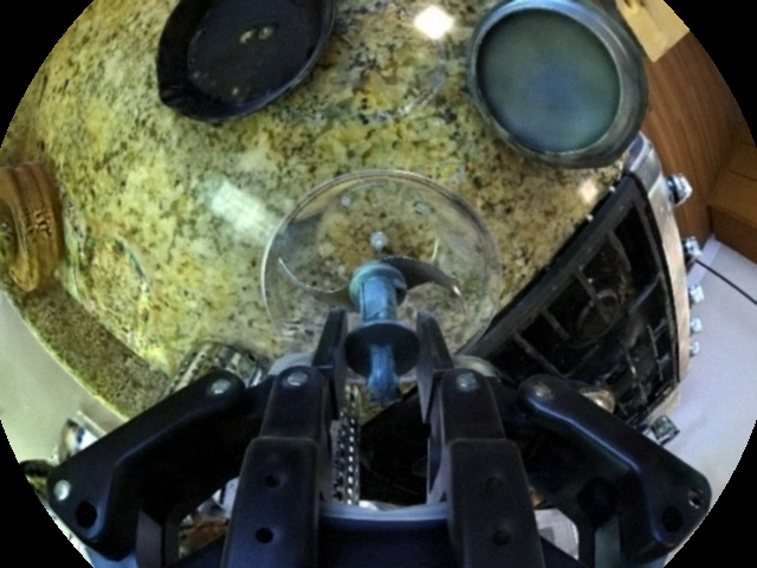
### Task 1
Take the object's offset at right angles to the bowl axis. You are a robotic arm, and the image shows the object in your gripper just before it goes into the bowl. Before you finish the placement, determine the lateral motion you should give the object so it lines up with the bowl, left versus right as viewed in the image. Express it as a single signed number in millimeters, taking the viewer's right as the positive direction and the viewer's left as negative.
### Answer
+2 mm

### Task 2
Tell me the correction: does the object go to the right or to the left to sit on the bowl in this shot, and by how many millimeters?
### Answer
To the right, 2 millimeters

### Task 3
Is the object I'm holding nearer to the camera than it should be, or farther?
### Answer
It's nearer than it should be.

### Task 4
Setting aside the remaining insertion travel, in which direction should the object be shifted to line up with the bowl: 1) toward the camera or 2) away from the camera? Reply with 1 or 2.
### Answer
2
